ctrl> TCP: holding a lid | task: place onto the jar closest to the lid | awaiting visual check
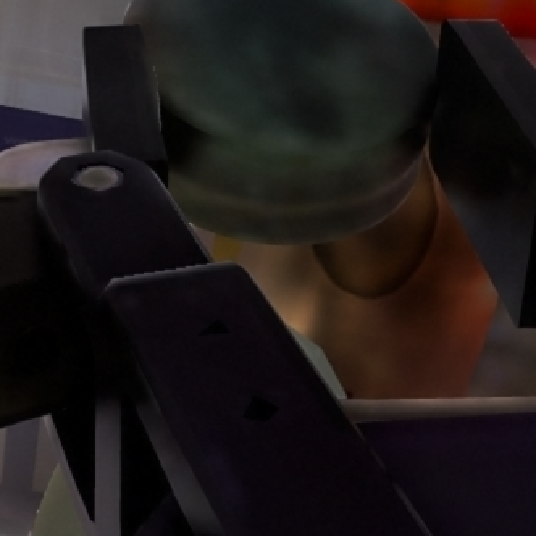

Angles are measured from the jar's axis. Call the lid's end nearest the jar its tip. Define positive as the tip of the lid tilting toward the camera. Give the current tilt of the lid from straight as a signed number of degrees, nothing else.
-7
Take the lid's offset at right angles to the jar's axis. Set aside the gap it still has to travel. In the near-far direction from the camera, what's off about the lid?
It's too far from the camera.
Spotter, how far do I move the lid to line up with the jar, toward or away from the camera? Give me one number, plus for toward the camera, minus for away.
+5.9 mm
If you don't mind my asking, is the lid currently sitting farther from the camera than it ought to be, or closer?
farther
